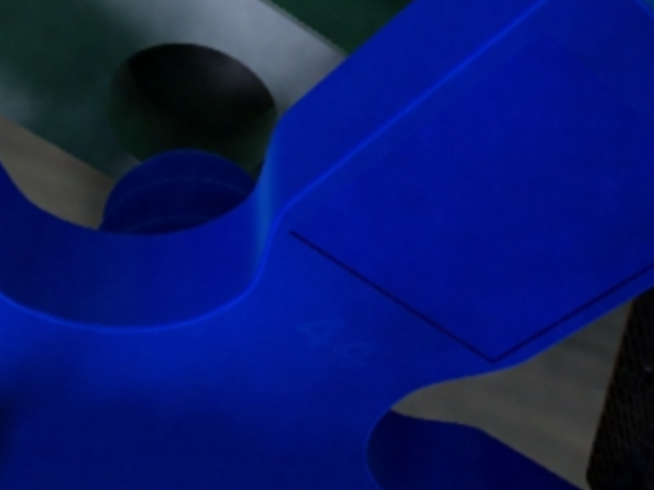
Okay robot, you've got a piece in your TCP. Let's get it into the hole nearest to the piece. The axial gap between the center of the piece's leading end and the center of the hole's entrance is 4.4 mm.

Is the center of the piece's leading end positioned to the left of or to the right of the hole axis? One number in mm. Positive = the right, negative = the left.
+2.9
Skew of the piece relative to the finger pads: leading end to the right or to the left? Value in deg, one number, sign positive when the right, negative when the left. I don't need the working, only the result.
0
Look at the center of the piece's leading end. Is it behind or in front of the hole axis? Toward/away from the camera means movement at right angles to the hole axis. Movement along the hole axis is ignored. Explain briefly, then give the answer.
Leading end at x=192, y=193, hole at x=191, y=116
Gap along the axis ≈ 4.4 mm
Pushed straight in, it lands at x=198, y=172
Its miss has a component of 51.4 px away from the viewer
Scale that way ≈ 5.64 px/mm
Offset = 51.4 / 5.64 = 9.1 mm
So: behind
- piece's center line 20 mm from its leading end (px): x=181, y=309
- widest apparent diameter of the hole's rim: 177 px
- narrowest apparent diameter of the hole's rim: 134 px
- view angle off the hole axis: 40°
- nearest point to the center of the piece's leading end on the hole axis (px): x=184, y=137
